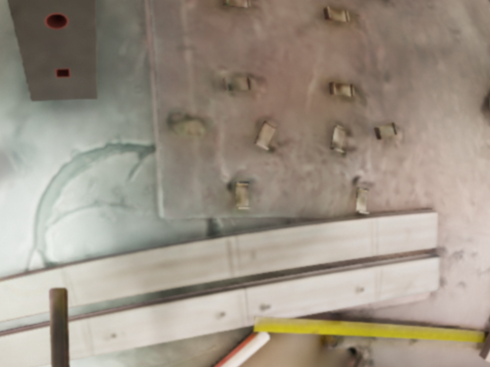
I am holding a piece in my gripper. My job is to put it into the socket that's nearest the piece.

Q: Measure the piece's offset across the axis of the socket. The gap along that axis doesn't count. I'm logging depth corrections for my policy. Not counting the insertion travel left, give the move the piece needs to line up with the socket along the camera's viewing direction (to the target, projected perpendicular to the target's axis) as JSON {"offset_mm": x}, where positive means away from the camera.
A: {"offset_mm": -8}

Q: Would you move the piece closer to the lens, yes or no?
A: Yes

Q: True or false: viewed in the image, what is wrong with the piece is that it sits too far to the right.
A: True

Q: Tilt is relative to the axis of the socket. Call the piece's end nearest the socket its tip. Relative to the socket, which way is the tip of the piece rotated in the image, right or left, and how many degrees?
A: Left, 2 degrees

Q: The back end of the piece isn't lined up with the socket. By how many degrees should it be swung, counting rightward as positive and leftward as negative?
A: -2°

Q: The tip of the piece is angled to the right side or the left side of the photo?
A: It is angled to the left side.

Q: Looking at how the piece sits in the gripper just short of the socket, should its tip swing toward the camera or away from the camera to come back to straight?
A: Its tip should swing 11° away from the camera.

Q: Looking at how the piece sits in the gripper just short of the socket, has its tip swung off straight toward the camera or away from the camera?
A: Its tip has swung 11° toward the camera.

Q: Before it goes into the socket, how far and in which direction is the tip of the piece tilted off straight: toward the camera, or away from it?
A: 11° toward the camera
